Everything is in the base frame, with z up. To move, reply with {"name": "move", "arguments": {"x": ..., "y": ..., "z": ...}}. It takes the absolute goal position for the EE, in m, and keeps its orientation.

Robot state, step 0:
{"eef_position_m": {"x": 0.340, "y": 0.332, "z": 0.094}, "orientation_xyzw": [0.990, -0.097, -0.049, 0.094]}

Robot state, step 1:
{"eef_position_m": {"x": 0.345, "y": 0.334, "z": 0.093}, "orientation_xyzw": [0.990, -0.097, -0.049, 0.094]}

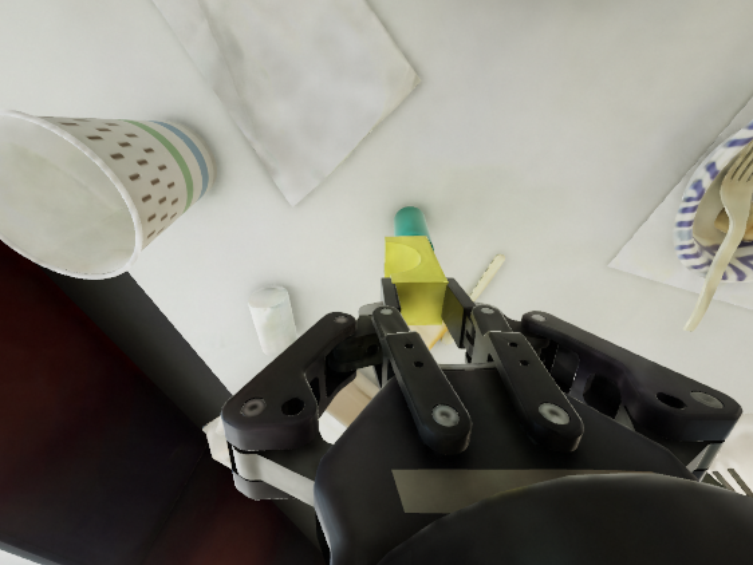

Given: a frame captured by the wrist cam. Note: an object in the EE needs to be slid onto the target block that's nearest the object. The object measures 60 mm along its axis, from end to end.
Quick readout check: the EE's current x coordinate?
0.345
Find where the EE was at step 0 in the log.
{"x": 0.340, "y": 0.332, "z": 0.094}
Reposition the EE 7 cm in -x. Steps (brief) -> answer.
Now at {"x": 0.345, "y": 0.334, "z": 0.093}
Move by {"x": -0.070, "y": 0.000, "z": 0.000}
x: 0.345 - 0.070 = 0.275
y: 0.334 + 0.000 = 0.334
z: 0.093 + 0.000 = 0.093
Final answer: {"name": "move", "arguments": {"x": 0.275, "y": 0.334, "z": 0.093}}
